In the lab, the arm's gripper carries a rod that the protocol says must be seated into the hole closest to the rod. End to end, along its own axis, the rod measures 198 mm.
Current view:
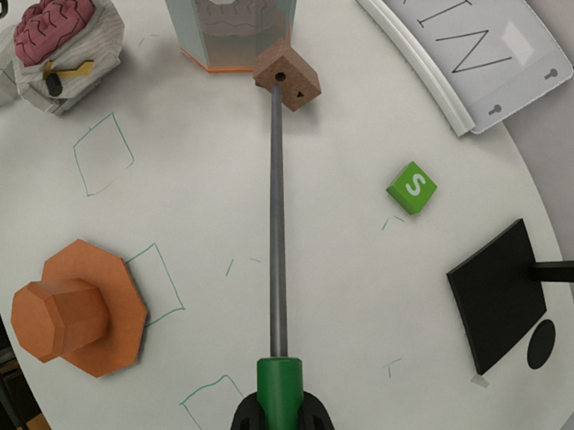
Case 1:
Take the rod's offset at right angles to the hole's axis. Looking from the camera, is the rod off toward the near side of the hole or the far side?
Far side
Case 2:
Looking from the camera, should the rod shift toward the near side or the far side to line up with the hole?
Near side
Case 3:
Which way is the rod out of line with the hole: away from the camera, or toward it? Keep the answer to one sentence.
It is out of line away from the camera.
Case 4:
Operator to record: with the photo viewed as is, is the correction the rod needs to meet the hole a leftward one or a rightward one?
Rightward
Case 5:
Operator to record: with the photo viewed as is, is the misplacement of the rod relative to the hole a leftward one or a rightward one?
Leftward
